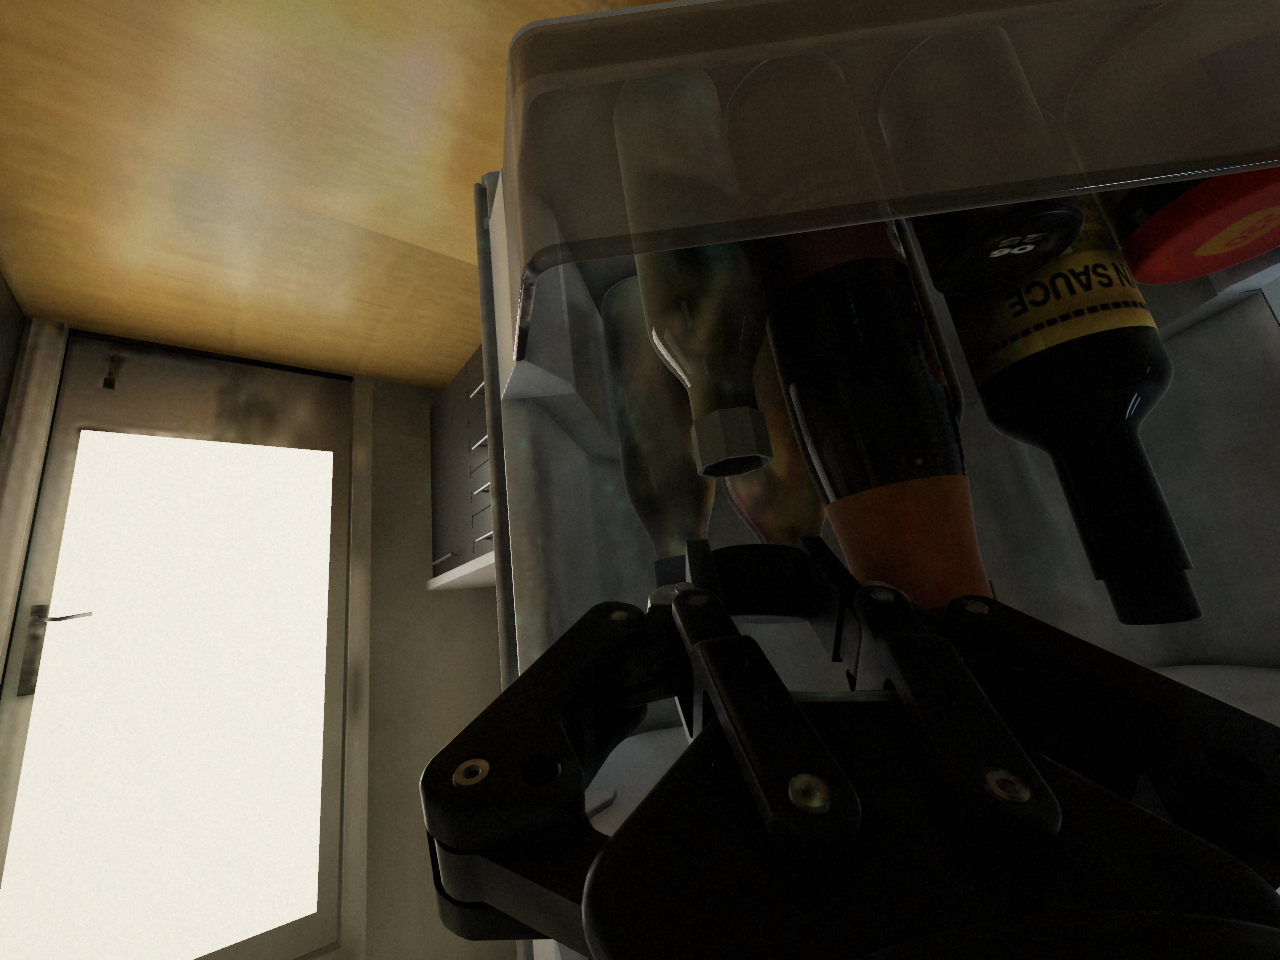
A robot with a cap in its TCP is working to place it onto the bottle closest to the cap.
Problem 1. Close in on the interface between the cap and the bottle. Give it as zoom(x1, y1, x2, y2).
zoom(640, 420, 900, 680)
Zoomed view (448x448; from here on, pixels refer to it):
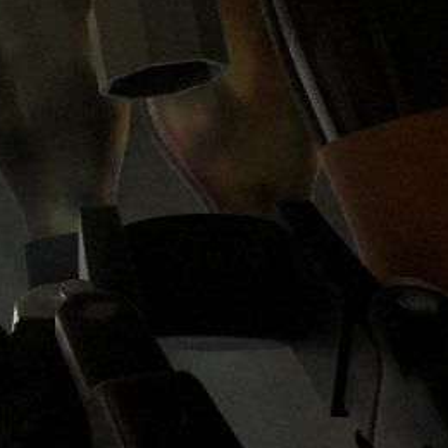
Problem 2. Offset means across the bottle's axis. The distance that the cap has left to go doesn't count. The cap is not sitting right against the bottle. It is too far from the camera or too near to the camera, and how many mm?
Too near to the camera, by 3.7 mm.
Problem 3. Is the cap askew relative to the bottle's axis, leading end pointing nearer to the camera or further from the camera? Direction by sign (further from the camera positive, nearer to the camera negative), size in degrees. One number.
7
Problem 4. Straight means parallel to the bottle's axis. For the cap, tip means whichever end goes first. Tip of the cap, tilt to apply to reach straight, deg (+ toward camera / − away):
7°
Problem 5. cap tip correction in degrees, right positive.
-9
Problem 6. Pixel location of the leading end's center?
(201, 231)
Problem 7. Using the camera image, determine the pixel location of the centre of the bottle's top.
(163, 81)
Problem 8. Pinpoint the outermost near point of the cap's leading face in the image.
(200, 212)
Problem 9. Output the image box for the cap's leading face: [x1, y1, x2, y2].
[116, 212, 290, 247]
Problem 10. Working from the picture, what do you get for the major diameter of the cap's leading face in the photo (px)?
174 px
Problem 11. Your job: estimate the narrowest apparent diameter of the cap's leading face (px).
35 px
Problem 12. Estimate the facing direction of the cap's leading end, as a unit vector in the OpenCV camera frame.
[0.03, -0.94, 0.34]
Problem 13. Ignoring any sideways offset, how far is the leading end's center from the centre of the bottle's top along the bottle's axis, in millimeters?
30.0 mm
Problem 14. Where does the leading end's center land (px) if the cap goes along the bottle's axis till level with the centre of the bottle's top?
(170, 75)
